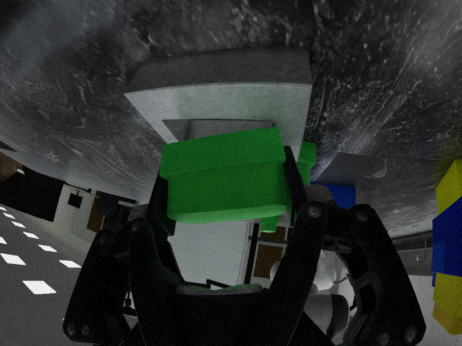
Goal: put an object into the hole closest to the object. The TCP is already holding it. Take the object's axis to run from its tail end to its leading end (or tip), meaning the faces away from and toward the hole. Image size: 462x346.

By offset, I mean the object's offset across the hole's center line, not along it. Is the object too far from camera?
No
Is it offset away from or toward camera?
Toward
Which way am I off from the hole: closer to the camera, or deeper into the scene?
Closer to the camera.
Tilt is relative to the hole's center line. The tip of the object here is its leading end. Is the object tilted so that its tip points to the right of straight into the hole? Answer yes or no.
no
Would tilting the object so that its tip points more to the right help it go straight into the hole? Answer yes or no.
yes
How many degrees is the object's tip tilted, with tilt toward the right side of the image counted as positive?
-12.5°
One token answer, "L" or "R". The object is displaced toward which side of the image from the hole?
R
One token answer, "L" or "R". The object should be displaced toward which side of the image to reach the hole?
L
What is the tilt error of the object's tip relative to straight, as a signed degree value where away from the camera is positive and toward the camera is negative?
+5.6°
